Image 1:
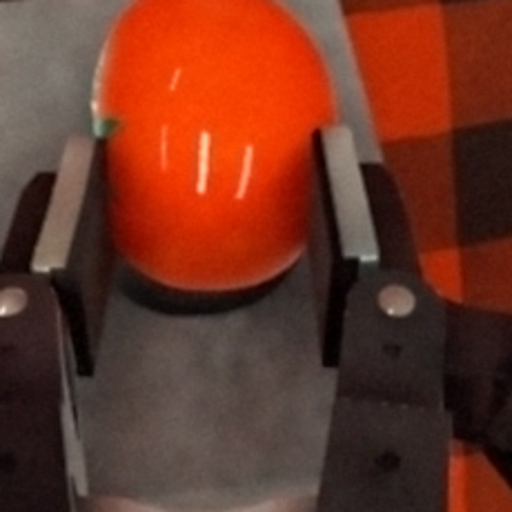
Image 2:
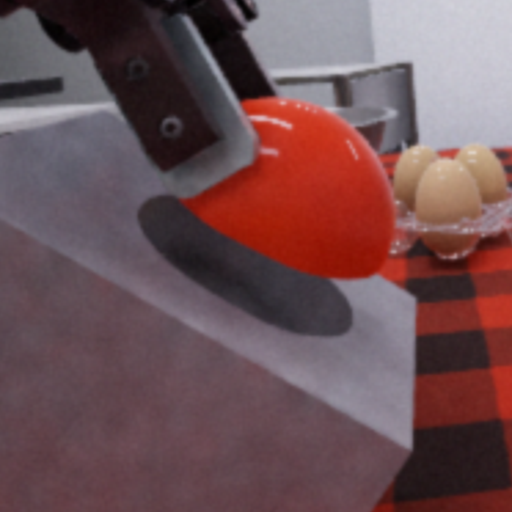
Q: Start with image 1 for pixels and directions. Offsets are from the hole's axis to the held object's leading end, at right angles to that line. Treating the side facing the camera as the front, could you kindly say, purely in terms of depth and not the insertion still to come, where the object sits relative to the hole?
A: In front of it

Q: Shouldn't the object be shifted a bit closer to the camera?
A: No

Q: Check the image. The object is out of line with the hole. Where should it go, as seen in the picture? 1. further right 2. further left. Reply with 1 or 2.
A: 2

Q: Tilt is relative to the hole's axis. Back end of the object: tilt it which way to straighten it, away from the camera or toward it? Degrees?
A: Away from the camera, 3.1°

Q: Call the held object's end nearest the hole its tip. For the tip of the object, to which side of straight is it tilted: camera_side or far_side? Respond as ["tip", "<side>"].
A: ["tip", "far_side"]

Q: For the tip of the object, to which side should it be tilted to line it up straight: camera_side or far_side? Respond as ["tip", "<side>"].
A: ["tip", "camera_side"]

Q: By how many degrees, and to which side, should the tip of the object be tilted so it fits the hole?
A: 7.4° to the right

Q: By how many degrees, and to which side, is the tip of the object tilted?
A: 7.4° to the left

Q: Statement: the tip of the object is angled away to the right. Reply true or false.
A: false
